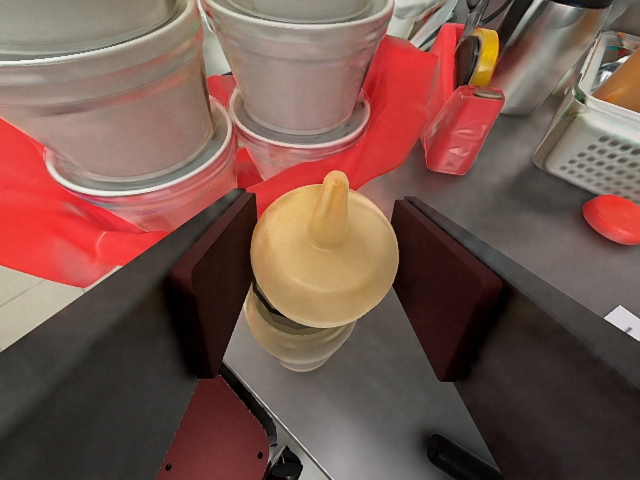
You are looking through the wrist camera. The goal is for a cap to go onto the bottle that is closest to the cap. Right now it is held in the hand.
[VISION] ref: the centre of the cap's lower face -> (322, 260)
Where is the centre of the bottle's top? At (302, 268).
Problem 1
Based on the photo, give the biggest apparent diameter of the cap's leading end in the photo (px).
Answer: 129
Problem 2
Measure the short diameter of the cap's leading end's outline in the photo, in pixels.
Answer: 121
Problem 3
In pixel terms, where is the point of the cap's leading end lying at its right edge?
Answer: (386, 264)
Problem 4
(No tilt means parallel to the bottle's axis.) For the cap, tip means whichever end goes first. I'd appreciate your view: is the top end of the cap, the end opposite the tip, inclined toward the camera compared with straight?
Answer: Yes
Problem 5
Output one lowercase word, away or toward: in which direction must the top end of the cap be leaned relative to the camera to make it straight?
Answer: away
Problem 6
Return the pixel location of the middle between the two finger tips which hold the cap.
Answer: (323, 231)
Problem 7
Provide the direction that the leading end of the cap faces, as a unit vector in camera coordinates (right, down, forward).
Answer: [-0.05, 0.43, 0.90]
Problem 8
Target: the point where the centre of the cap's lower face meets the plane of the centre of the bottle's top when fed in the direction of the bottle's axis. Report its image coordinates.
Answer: (321, 269)
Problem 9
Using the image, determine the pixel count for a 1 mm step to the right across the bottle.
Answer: 2.8
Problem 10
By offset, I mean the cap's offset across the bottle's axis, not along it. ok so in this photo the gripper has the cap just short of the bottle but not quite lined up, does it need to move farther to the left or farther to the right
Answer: farther to the left
